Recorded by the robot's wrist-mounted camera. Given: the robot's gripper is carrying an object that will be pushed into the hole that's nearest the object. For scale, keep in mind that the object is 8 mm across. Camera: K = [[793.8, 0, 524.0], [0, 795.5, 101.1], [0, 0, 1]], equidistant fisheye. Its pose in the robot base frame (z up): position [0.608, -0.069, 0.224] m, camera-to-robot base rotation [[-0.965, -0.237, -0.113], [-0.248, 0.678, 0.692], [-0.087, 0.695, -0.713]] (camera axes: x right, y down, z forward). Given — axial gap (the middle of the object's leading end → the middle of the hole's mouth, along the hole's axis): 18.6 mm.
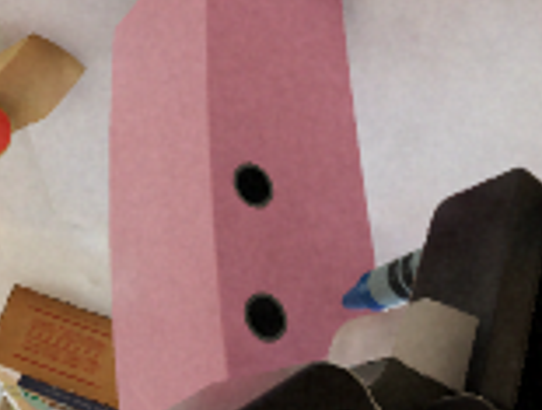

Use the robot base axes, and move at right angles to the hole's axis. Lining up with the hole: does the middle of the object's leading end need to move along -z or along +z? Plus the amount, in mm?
+z, 1.9 mm
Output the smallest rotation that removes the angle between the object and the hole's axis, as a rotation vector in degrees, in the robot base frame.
[2, -1, -2]
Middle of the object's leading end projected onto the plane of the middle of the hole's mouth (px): (293, 324)
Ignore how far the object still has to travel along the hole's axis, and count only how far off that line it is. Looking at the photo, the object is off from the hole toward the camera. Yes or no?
No
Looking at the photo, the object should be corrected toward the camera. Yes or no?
Yes
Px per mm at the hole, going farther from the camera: 3.7
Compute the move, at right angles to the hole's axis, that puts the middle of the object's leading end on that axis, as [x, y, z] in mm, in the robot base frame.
[5.5, -3.9, 1.9]
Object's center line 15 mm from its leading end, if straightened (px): (393, 283)
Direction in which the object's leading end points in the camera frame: [-0.74, 0.41, 0.54]
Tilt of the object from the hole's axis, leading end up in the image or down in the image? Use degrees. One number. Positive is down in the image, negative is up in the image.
0
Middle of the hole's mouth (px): (266, 317)
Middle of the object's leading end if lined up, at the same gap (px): (317, 295)
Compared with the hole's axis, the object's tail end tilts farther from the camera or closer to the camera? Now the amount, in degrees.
Closer, 3°
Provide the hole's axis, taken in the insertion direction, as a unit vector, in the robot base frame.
[0.58, 0.82, 0.00]
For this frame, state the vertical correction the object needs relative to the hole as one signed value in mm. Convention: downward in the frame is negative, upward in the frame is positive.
+3.6 mm
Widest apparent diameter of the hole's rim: 42 px
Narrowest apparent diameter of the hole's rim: 33 px
